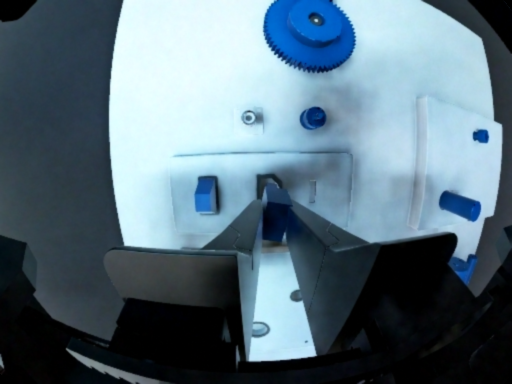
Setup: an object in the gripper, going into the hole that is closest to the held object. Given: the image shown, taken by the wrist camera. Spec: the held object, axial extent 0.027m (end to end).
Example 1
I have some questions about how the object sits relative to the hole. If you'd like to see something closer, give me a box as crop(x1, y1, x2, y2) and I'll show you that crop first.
crop(230, 150, 330, 250)
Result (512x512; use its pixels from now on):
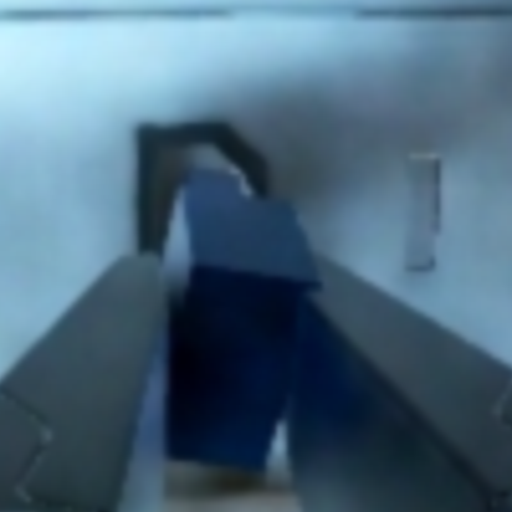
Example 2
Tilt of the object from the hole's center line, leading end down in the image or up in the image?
Up
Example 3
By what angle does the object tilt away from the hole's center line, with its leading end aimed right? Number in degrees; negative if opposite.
0.3
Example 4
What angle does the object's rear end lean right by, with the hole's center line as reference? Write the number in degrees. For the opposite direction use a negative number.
-0.3
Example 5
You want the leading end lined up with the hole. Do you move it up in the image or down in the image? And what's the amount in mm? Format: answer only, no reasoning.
Down, 0.3 mm
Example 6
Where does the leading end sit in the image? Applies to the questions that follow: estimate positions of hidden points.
(205, 238)
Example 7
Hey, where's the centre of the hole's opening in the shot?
(202, 222)
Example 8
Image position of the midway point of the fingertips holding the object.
(203, 303)
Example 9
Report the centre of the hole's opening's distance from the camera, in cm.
13.1 cm
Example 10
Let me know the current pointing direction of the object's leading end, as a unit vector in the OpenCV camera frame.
[-0.03, -0.44, 0.90]
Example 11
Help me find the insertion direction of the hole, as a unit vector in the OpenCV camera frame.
[-0.03, -0.22, 0.98]
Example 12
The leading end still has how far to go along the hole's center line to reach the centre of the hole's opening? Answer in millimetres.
Hard to tell when looking along the axis: about 7 to 21 mm. A look from the side would help.
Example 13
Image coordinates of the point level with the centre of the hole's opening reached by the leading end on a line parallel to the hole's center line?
(198, 220)
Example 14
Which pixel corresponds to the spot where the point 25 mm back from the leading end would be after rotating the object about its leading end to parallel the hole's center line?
(232, 305)
